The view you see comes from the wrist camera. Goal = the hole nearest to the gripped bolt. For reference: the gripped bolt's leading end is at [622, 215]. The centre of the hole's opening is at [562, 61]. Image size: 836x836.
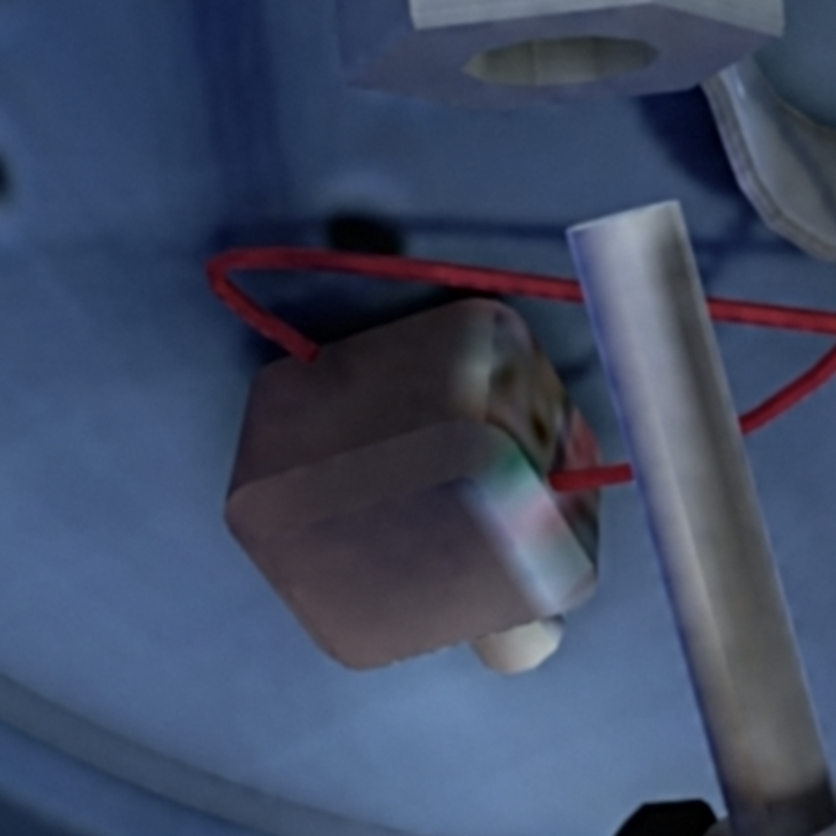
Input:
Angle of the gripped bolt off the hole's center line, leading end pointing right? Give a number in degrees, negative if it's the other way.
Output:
-10
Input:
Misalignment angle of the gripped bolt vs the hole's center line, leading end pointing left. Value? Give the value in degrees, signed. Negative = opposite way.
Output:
+10
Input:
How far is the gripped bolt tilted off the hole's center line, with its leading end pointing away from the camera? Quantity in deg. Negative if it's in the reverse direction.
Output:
-12
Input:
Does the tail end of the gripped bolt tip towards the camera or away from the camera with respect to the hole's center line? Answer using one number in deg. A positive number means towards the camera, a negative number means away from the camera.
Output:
-12
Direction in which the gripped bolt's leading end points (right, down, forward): [-0.26, -0.96, -0.12]
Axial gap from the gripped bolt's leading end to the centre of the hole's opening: 6.7 mm
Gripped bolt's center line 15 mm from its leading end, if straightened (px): [655, 578]
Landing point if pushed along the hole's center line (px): [607, 58]
